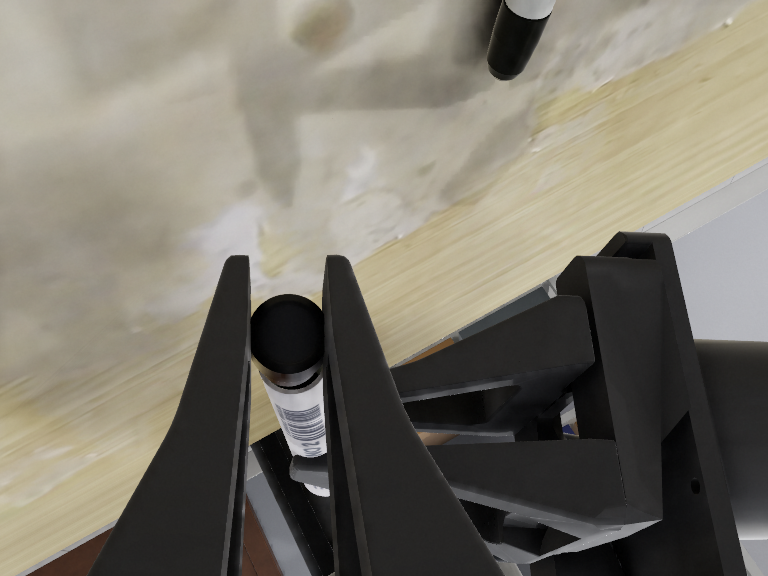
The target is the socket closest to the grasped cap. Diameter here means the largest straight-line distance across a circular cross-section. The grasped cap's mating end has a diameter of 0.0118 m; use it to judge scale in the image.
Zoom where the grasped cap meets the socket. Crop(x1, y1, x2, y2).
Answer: crop(180, 250, 370, 440)
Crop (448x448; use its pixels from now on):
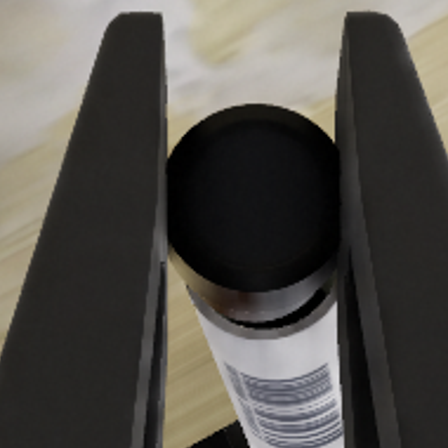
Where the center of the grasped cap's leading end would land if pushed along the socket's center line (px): (264, 277)
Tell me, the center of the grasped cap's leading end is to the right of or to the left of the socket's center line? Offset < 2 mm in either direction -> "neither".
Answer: neither
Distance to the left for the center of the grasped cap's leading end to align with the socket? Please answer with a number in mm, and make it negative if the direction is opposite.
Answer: -0.6
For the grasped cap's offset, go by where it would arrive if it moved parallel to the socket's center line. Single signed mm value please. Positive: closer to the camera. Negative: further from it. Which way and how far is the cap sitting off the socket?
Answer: 1.4
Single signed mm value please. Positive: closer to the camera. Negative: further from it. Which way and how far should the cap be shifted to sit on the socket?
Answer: -1.4
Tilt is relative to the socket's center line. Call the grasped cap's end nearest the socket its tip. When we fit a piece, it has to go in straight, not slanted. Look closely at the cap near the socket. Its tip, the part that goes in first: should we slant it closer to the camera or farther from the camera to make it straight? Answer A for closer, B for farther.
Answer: A
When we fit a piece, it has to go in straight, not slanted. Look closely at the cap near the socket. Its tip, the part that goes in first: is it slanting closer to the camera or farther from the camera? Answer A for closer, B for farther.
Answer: B
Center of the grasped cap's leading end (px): (256, 250)
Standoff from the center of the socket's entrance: 6.5 mm
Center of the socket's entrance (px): (266, 260)
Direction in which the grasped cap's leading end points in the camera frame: [-0.11, 0.24, 0.96]
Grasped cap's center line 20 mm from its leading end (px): (256, 205)
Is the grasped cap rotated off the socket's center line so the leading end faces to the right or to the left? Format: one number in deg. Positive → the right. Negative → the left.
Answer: -3
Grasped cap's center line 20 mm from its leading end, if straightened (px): (227, 151)
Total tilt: 13 degrees
